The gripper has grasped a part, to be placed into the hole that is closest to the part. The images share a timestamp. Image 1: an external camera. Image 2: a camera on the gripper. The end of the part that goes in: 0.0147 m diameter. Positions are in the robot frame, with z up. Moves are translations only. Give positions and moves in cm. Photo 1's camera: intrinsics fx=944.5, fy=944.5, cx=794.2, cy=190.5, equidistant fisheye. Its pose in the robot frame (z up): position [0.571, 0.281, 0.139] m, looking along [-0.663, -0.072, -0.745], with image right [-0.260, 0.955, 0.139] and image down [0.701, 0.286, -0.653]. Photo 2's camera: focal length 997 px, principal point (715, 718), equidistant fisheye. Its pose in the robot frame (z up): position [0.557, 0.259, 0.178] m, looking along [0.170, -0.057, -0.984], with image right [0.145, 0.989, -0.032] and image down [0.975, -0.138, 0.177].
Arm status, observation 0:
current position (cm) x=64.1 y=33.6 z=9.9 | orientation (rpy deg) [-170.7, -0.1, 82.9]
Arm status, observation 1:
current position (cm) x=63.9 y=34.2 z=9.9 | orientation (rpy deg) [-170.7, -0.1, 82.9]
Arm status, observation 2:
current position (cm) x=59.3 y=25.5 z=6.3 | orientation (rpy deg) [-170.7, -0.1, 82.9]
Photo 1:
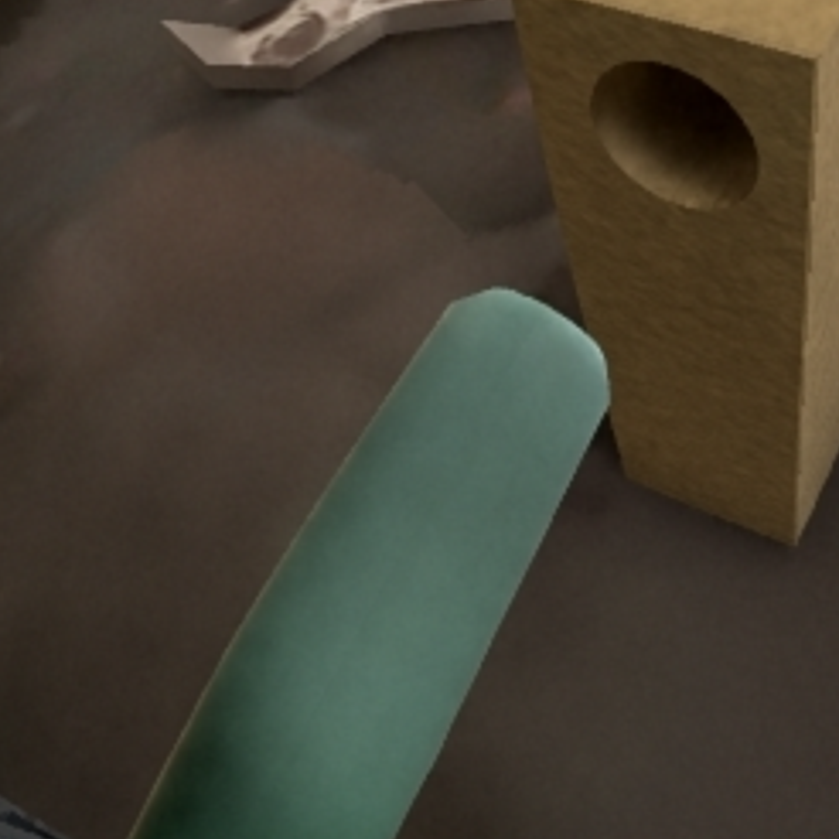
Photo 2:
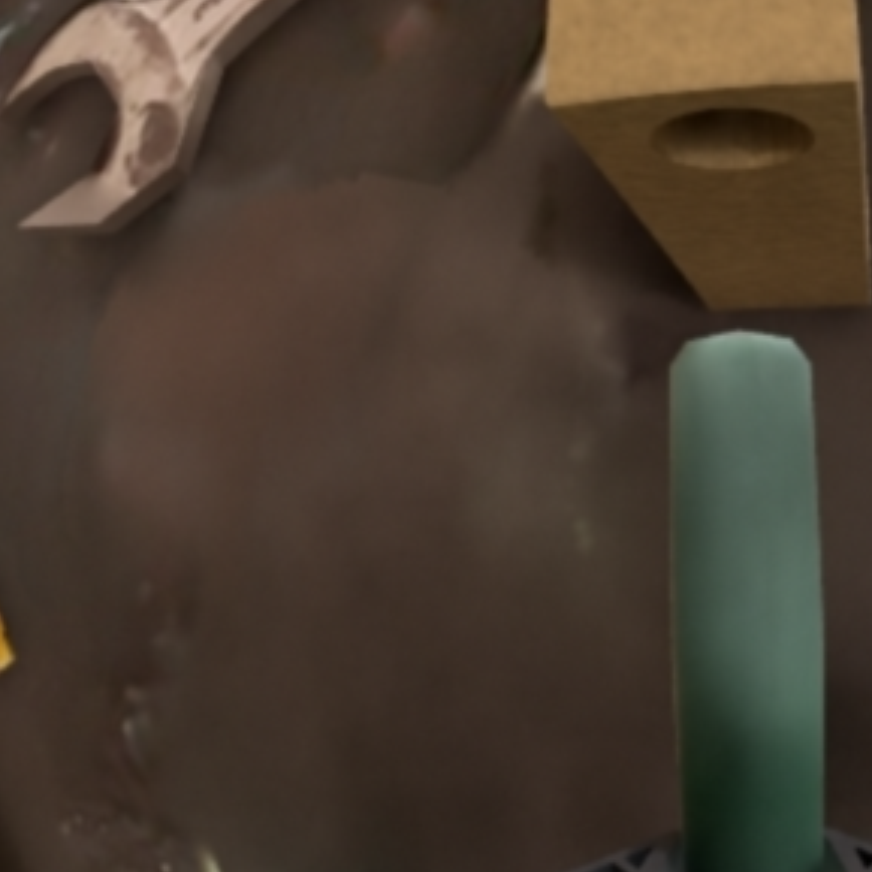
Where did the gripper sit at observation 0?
x=64.1 y=33.6 z=9.9

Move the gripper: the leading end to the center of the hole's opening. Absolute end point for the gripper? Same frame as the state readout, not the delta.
x=57.3 y=25.7 z=6.4
